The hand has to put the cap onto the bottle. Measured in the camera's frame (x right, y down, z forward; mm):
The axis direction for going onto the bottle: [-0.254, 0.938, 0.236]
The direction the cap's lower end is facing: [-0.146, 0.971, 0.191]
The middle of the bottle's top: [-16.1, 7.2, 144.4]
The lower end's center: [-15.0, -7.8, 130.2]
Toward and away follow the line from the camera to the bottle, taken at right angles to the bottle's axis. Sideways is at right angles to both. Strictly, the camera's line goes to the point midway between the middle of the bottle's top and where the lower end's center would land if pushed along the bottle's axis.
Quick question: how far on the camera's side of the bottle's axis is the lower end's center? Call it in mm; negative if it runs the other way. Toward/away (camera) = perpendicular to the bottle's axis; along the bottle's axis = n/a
10
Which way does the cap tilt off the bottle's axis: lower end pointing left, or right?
right
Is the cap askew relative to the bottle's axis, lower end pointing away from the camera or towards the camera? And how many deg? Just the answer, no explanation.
towards, 3°
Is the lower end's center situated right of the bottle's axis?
no
